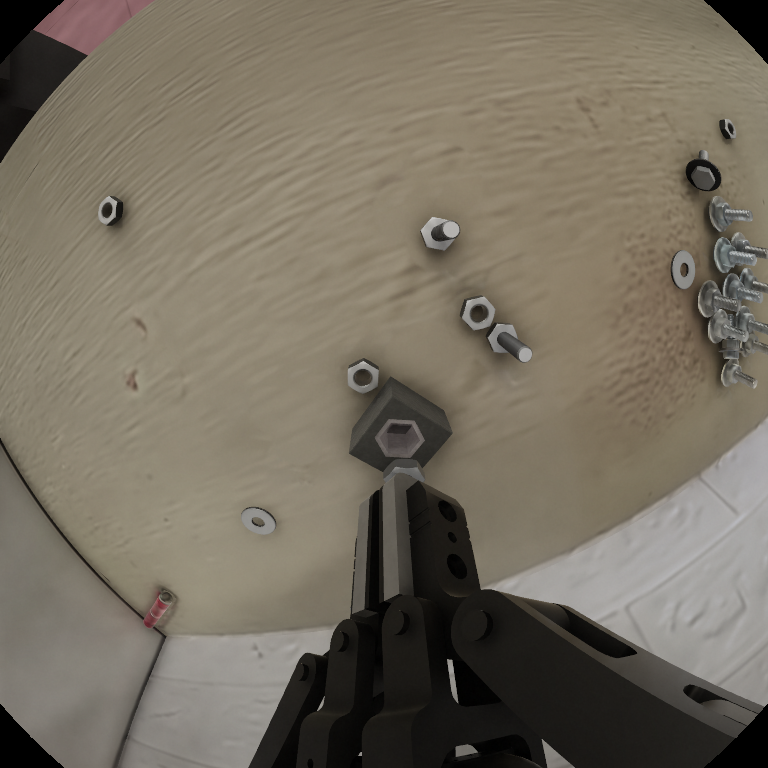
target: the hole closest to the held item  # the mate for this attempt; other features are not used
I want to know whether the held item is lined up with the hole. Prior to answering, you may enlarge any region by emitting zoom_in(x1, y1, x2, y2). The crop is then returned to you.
zoom_in(360, 400, 460, 500)
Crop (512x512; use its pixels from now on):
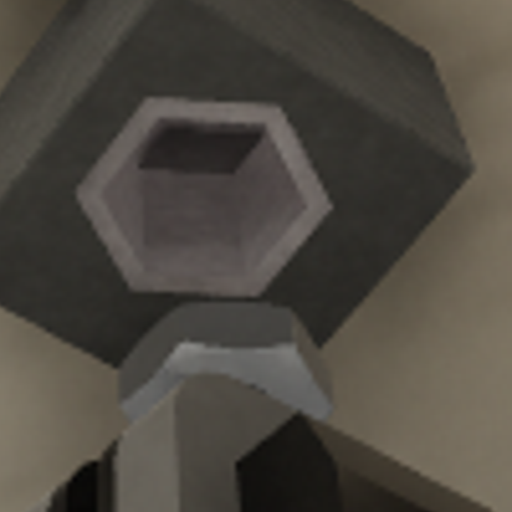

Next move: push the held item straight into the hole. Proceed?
Not yet. Tilt the held item's rear end 11° towards the camera, pivoting on its leading end. Then guide it straight in.
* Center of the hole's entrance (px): (204, 200)
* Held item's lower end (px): (224, 364)
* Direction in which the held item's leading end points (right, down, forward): [-0.02, -0.54, 0.84]
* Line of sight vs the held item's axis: 47°
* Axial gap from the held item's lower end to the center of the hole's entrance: 20.9 mm
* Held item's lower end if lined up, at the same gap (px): (221, 367)
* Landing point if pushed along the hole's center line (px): (206, 198)
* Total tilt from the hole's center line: 11°
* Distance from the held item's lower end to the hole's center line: 0.3 mm
